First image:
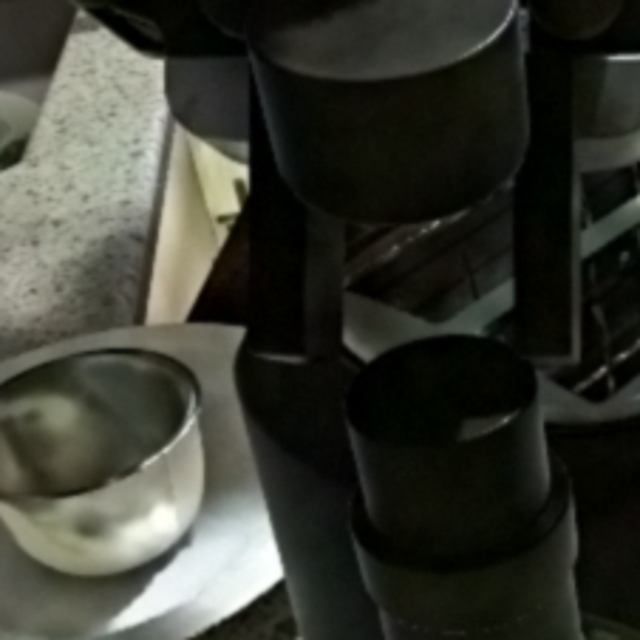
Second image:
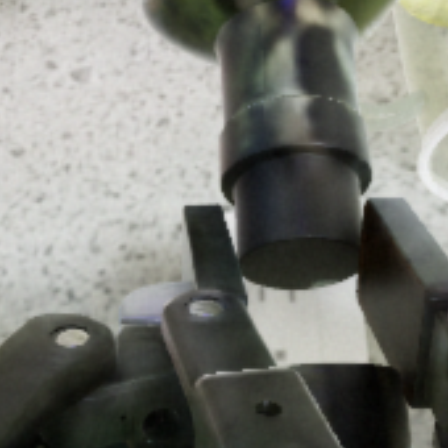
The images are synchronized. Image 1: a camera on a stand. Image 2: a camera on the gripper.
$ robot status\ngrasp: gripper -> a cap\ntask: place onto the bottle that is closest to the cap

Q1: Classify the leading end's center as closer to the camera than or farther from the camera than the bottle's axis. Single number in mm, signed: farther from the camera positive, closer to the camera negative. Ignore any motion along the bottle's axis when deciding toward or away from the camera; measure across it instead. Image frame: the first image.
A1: 12.0
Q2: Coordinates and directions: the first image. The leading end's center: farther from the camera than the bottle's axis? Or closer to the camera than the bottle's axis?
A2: farther
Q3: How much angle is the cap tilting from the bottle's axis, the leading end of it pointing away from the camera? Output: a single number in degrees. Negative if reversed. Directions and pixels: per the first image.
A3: 9
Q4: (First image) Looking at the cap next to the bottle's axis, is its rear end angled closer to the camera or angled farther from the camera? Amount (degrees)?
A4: 9 degrees closer
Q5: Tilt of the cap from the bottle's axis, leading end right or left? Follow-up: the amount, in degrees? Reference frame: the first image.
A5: 0 degrees
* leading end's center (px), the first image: (405, 153)
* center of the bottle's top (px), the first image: (439, 386)
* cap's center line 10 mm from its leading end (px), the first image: (393, 80)
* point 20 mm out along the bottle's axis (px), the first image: (414, 246)
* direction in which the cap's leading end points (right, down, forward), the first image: [0.05, 0.68, 0.73]
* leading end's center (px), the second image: (310, 376)
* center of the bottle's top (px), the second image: (300, 266)
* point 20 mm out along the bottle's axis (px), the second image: (307, 365)
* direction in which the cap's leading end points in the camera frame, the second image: [-0.02, -0.96, 0.29]
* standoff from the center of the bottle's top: 26.1 mm
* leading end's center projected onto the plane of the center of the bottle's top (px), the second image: (300, 238)
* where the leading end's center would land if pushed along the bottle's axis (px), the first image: (437, 334)
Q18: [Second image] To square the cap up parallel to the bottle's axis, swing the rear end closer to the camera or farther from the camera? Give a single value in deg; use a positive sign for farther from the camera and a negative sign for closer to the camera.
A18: -9
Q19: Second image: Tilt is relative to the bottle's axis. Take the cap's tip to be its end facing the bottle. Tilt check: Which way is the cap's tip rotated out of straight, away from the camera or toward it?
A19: The tip is rotated 9° toward the camera.
